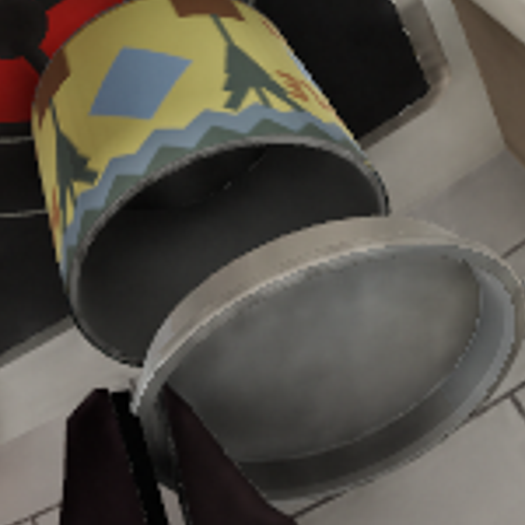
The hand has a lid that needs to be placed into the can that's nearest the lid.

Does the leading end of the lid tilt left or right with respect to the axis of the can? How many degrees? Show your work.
Leading end at [320, 352]
10 mm back along its center line: [342, 400]
If it were straight, that would be at [345, 401]
The difference has a component of 2.4 px left
At about 6.56 px/mm, that's 2.4 / 6.56 = 0.4 mm
Its tail end leans asin(0.4 / 10) = 2° that way, so its leading end points right
Answer: 2° right
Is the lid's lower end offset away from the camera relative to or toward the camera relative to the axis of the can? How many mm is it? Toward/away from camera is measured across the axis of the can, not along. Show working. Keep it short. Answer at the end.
Leading end at [320, 352], can at [236, 269]
Gap along the axis ≈ 26.3 mm
Pushed straight in, it lands at [266, 242]
Its miss has a component of 12.6 px toward the camera
Scale that way ≈ 3.42 px/mm
Offset = 12.6 / 3.42 = 3.7 mm
Answer: 3.7 mm toward
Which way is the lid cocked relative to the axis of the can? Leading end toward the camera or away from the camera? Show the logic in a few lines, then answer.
Leading end at [320, 352]
10 mm back along its center line: [342, 400]
If it were straight, that would be at [345, 401]
The difference has a component of 2.3 px toward the camera
At about 2.88 px/mm, that's 2.3 / 2.88 = 0.8 mm
Its tail end leans asin(0.8 / 10) = 5° that way, so its leading end points away from the camera
Answer: Away
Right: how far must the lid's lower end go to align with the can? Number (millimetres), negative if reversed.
-7.1
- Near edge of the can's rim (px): [184, 165]
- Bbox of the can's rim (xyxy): [79, 144, 379, 366]
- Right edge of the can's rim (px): [379, 201]
